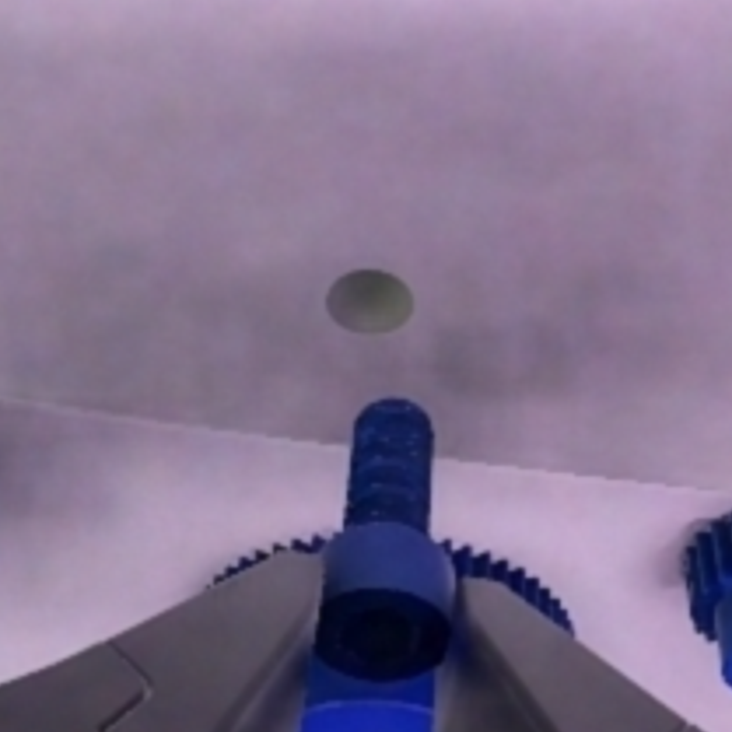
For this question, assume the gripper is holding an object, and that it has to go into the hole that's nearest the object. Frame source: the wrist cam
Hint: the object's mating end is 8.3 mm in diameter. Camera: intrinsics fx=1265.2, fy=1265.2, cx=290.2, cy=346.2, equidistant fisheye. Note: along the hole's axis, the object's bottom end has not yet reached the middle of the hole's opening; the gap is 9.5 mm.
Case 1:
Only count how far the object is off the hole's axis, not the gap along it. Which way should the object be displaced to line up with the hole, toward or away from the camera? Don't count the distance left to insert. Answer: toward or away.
toward
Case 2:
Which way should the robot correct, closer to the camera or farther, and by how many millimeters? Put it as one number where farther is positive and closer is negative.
-8.5 mm
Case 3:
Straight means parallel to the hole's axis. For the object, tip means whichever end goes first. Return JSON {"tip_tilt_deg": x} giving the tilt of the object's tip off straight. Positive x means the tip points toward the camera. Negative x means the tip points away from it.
{"tip_tilt_deg": -7}
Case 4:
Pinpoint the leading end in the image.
(393, 429)
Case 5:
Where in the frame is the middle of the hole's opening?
(370, 304)
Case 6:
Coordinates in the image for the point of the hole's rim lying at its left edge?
(326, 301)
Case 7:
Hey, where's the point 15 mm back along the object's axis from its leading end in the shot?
(389, 529)
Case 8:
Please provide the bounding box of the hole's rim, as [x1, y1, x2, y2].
[327, 271, 413, 336]
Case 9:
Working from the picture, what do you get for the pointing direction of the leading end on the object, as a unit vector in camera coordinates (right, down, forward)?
[0.09, -0.58, 0.81]
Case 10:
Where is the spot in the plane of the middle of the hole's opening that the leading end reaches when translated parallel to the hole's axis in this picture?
(397, 365)
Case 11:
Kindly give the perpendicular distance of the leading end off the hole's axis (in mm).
9.1 mm
